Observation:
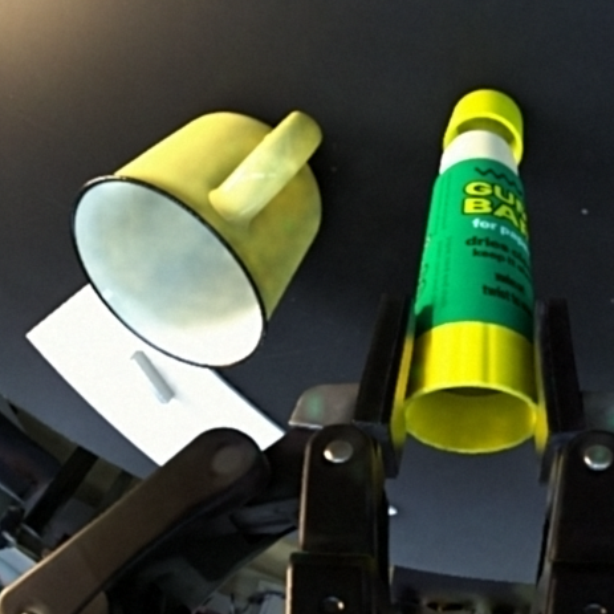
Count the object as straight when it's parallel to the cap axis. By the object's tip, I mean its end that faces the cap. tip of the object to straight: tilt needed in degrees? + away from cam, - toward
+4°
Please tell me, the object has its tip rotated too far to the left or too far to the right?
Too far to the left.
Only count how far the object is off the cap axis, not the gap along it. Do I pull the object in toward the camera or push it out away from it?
Push it out away from the camera, 1.5 mm.
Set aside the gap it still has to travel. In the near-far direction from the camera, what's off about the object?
It's too near the camera.
